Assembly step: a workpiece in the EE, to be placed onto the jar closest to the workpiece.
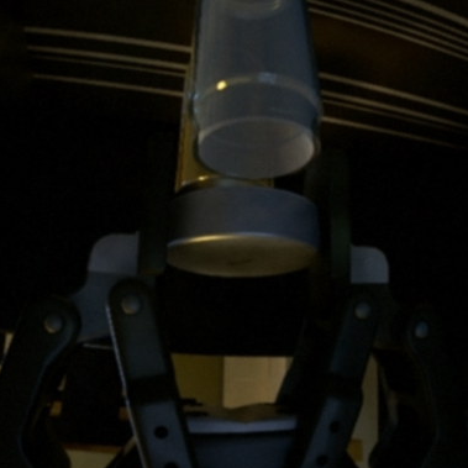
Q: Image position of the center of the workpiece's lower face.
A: (240, 216)
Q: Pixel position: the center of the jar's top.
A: (255, 121)
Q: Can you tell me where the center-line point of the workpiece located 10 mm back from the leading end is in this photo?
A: (240, 250)
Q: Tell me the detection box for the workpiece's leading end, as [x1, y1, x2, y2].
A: [163, 185, 318, 239]
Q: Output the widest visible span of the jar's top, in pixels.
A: 133
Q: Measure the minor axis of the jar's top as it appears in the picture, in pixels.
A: 75
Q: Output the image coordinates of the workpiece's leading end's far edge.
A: (241, 239)
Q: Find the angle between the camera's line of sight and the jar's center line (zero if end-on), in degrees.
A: 56
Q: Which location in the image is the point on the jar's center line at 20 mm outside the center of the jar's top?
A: (256, 178)
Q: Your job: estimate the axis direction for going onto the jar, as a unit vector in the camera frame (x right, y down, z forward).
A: [0.03, -0.90, 0.44]
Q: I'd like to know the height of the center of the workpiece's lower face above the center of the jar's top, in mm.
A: 31
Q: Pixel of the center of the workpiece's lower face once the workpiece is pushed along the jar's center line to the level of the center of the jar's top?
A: (241, 125)
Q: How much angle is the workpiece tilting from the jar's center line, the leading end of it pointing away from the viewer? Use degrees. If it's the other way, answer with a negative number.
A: -1
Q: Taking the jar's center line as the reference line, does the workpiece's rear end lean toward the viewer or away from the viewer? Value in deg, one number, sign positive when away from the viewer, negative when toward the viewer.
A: 1
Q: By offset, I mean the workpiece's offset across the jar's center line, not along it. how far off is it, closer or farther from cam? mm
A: farther, 2 mm
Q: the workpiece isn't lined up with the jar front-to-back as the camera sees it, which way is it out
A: back, away from the camera
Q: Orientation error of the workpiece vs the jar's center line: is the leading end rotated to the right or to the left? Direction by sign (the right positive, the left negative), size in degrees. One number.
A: 0
